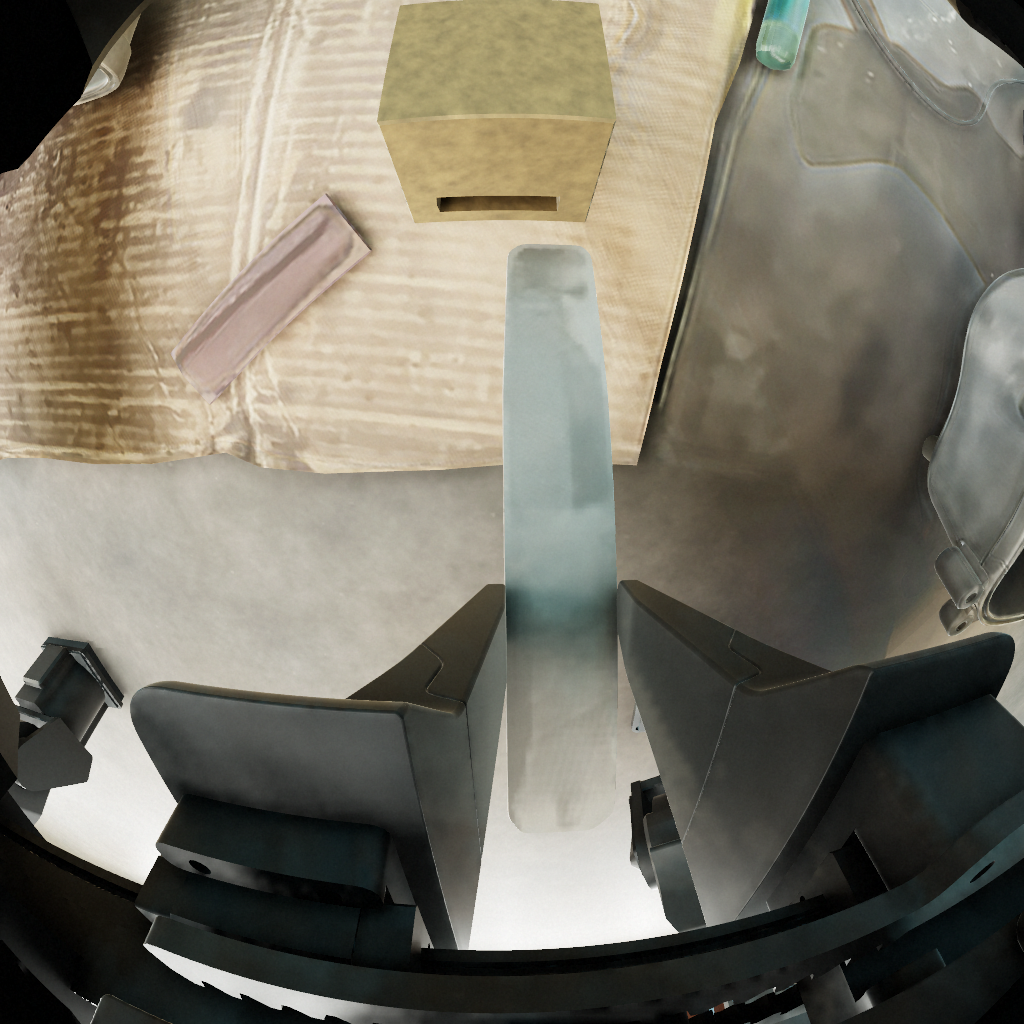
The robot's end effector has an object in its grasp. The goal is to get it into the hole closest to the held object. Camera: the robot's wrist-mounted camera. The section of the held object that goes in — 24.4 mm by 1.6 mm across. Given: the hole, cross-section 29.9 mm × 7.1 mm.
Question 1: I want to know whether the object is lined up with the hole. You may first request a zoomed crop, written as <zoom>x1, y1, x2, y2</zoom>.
<zoom>360, 90, 820, 550</zoom>
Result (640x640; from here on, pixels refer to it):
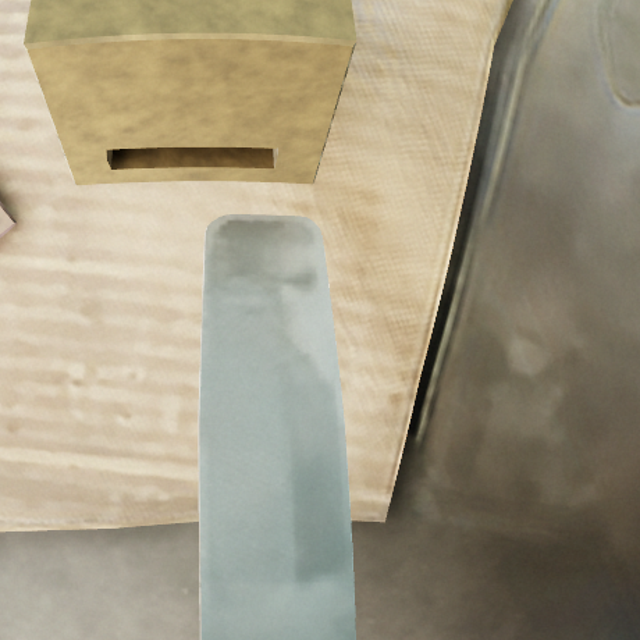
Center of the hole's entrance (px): (192, 157)
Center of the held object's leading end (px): (264, 216)
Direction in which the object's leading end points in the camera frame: [-0.01, -0.99, 0.14]
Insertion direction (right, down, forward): [0.00, -1.00, -0.05]
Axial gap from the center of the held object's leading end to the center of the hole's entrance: 3 mm
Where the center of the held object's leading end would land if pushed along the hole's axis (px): (264, 204)
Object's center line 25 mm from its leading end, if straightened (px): (266, 331)
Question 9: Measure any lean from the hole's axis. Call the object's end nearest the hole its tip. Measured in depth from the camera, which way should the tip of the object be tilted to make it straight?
Toward the camera
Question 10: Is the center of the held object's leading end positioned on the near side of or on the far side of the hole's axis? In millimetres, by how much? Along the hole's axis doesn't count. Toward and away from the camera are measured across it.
18 mm to the far side
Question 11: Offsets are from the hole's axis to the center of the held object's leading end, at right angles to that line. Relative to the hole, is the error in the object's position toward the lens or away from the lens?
Away from the lens
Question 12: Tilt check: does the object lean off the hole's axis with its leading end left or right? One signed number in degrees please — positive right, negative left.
-1
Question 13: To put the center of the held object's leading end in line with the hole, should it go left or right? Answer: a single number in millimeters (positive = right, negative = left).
-13
